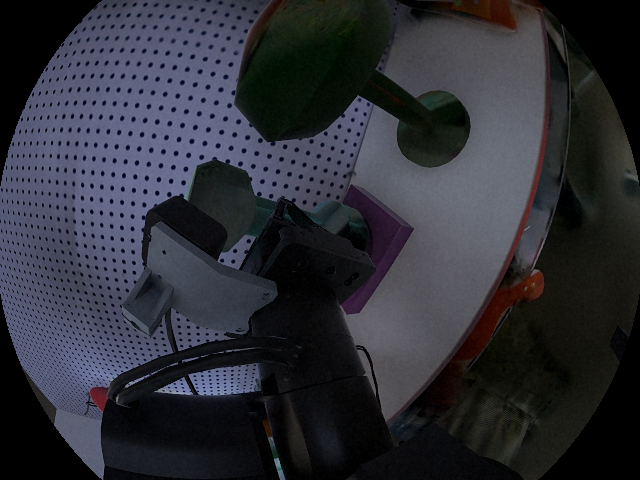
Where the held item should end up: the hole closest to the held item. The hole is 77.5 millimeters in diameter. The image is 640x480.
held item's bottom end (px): [347, 239]
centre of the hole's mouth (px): [350, 245]
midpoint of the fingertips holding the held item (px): [274, 217]
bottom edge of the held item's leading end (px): [343, 266]
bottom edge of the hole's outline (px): [346, 276]
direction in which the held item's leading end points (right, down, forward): [0.75, 0.17, 0.64]
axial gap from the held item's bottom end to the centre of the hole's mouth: 5.8 mm
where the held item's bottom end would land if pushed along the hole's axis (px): [351, 240]
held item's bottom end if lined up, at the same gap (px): [347, 244]
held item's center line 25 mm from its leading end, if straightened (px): [330, 237]

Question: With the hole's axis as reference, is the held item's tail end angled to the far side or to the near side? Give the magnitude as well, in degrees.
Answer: near side, 9°

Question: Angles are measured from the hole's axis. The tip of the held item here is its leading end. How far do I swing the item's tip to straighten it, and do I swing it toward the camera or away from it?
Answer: 9°, toward the camera

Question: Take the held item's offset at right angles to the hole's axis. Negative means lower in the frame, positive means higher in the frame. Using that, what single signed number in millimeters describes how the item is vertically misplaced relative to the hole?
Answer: +6.4 mm

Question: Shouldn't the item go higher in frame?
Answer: No

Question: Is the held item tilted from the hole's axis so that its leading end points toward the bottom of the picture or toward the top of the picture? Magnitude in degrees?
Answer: down, 5°

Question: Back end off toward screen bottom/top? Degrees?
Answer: Toward screen top, 5°

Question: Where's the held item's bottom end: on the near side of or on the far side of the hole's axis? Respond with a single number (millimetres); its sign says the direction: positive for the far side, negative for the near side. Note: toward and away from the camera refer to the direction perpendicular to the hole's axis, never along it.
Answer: -0.3
